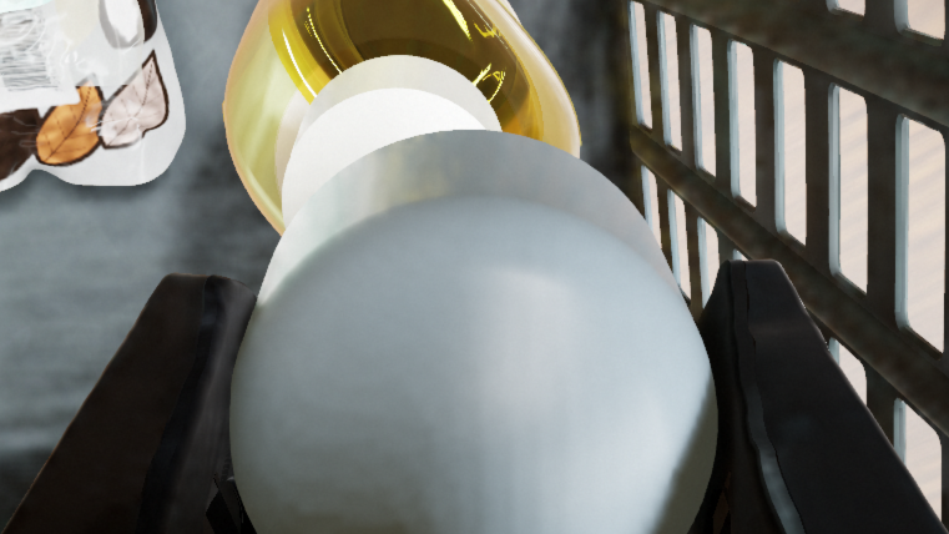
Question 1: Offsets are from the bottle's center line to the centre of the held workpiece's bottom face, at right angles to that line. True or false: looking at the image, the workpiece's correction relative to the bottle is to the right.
False
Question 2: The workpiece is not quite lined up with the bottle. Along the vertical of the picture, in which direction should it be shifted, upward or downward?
Downward
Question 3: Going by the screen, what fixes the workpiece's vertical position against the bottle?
Bring it lower
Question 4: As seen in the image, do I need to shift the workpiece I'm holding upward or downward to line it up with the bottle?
downward
